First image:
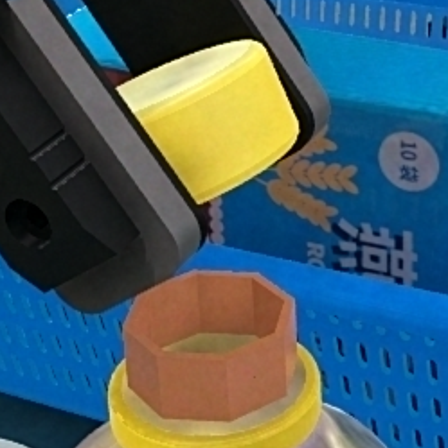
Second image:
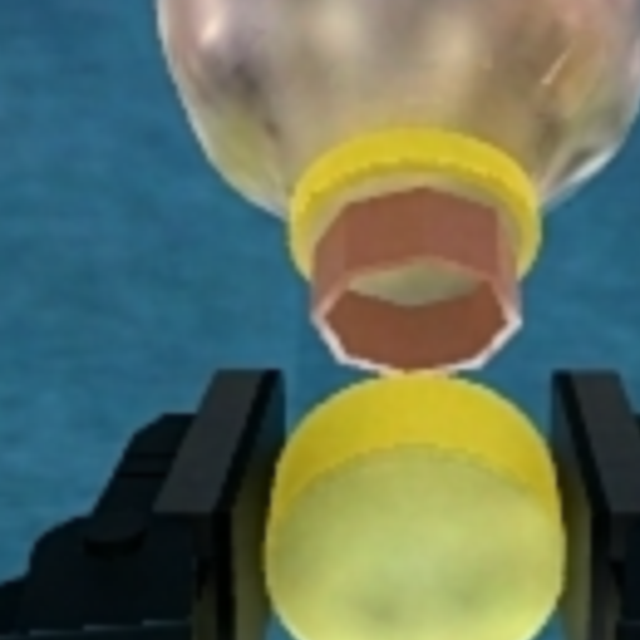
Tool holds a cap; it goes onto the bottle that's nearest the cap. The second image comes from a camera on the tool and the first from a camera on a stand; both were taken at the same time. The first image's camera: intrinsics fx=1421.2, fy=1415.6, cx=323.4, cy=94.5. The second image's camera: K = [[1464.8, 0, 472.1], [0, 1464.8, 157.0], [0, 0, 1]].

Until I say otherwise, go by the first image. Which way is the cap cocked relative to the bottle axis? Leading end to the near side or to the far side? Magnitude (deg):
near side, 13°

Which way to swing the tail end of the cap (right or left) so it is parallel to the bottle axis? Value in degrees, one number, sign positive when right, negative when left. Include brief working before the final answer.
Leading end at (200, 177)
10 mm back along its center line: (169, 109)
If it were straight, that would be at (195, 108)
The difference has a component of 26.5 px left
At about 7.76 px/mm, that's 26.5 / 7.76 = 3.4 mm
Its tail end leans asin(3.4 / 10) = 20° that way, so its leading end points right
Final answer: 20

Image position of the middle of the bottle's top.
(209, 312)

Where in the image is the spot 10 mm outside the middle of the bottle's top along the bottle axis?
(205, 249)

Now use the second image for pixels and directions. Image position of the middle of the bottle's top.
(416, 320)

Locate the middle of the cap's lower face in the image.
(415, 487)

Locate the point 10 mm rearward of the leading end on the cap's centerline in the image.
(415, 549)

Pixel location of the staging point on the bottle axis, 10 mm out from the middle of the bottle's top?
(417, 394)

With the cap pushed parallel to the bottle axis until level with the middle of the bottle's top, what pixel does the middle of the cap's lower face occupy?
(412, 322)

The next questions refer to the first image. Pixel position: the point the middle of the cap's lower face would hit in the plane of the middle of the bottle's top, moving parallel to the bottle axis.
(209, 314)
